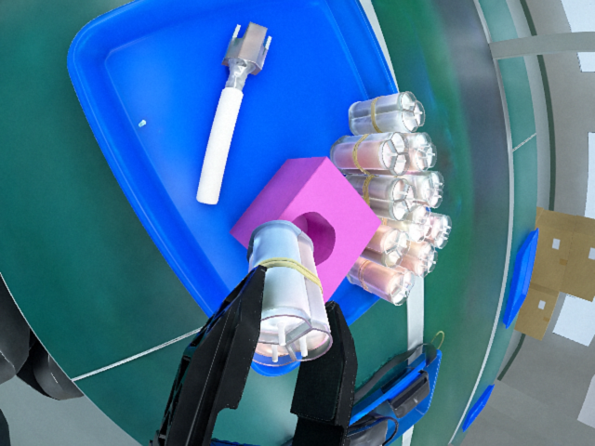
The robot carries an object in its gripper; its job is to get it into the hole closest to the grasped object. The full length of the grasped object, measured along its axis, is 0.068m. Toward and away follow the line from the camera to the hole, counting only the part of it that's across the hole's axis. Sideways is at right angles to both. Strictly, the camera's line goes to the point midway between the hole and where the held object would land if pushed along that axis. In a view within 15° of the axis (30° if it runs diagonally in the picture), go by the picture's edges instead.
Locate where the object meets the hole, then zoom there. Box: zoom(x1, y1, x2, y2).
zoom(180, 110, 480, 410)
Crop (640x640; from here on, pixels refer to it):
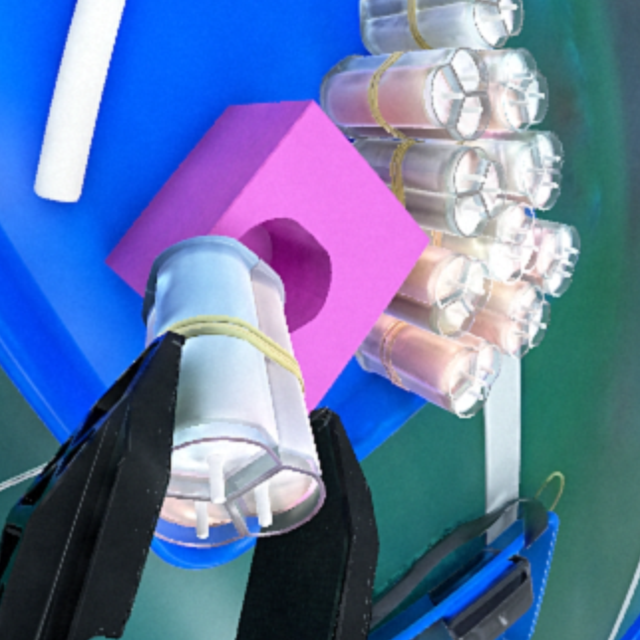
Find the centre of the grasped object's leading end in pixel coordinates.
[211, 299]
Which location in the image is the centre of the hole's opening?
[278, 282]
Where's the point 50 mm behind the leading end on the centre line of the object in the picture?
[222, 443]
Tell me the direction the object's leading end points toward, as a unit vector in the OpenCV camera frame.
[-0.10, -0.48, 0.87]
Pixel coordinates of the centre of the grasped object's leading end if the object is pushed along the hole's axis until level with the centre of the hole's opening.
[197, 290]
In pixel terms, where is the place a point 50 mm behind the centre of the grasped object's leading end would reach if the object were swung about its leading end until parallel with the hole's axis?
[319, 369]
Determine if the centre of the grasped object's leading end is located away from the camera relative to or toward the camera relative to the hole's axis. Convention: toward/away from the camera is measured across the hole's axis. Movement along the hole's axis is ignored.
Toward
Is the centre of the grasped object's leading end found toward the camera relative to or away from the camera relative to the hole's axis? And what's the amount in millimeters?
Toward, 22.4 mm
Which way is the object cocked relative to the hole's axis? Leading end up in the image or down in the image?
Up
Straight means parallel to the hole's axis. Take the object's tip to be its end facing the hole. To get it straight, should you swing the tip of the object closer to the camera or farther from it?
closer
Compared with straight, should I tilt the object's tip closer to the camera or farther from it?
Closer to the camera.
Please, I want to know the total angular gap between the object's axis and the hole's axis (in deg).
27°
